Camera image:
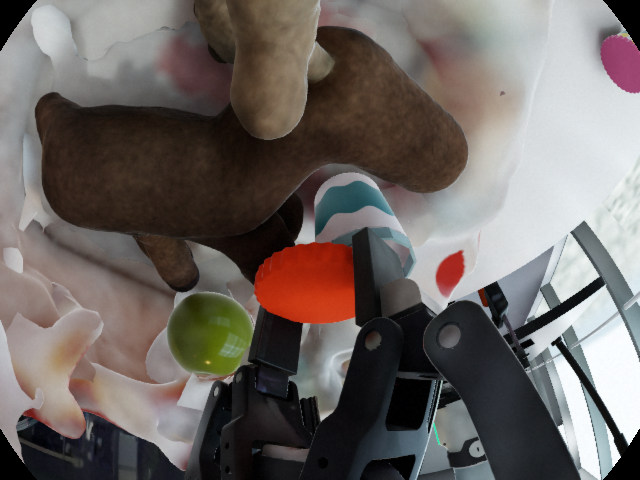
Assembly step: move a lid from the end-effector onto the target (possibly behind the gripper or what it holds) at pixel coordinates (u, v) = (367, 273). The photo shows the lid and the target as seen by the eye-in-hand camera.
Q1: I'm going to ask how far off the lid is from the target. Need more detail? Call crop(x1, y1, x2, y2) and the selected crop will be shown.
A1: crop(130, 130, 480, 480)
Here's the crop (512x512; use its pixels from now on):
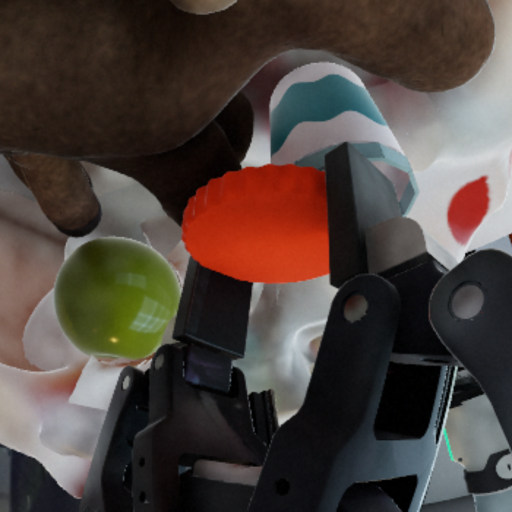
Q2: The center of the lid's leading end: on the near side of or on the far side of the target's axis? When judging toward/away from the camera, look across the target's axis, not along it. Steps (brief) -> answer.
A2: Leading end at [276, 223], target at [347, 209]
Gap along the axis ≈ 4.4 mm
Pushed straight on, it lands at [275, 210]
Its miss has a component of 12.7 px to the near side
Scale that way ≈ 1.92 px/mm
Offset = 12.7 / 1.92 = 6.6 mm
Answer: near side
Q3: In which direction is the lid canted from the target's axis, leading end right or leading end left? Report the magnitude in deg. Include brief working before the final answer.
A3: Leading end at [276, 223]
10 mm back along its center line: [277, 254]
If it were straight, that would be at [280, 254]
The difference has a component of 2.8 px left
At about 3.73 px/mm, that's 2.8 / 3.73 = 0.8 mm
Its back end leans asin(0.8 / 10) = 5° that way, so its leading end points right
Answer: right, 5°
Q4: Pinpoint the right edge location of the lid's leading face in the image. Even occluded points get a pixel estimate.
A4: [368, 211]
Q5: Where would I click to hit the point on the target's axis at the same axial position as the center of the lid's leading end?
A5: [350, 221]
